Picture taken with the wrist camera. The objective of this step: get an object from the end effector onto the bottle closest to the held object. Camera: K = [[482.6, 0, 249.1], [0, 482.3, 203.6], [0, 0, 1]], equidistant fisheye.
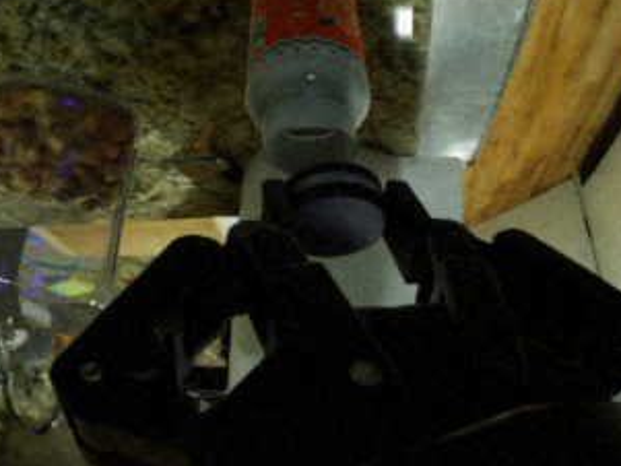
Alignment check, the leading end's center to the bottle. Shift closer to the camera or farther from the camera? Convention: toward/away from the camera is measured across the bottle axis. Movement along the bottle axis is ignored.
closer
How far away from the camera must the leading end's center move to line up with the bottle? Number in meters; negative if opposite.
-0.0096
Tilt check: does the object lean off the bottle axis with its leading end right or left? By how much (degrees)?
left, 4 degrees
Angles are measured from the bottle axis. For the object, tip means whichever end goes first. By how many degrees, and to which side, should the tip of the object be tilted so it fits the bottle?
4° to the right
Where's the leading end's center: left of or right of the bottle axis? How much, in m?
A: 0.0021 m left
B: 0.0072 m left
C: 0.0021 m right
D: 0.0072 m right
D
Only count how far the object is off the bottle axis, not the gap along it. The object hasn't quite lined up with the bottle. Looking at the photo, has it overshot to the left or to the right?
It has overshot to the right.
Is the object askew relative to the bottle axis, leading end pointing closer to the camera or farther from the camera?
farther
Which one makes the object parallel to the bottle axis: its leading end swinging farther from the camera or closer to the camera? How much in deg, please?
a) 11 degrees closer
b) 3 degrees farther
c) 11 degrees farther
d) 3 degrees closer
a
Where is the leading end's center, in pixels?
[330, 197]
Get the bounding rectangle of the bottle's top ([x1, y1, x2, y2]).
[261, 122, 357, 177]
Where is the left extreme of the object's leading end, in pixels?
[277, 202]
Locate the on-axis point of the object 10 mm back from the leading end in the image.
[333, 218]
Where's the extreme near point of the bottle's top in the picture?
[307, 122]
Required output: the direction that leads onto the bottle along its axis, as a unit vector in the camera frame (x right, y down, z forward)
[0.04, -0.88, 0.47]
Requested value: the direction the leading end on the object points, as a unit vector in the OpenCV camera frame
[0.01, -0.77, 0.64]
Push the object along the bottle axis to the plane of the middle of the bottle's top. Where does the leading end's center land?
[329, 165]
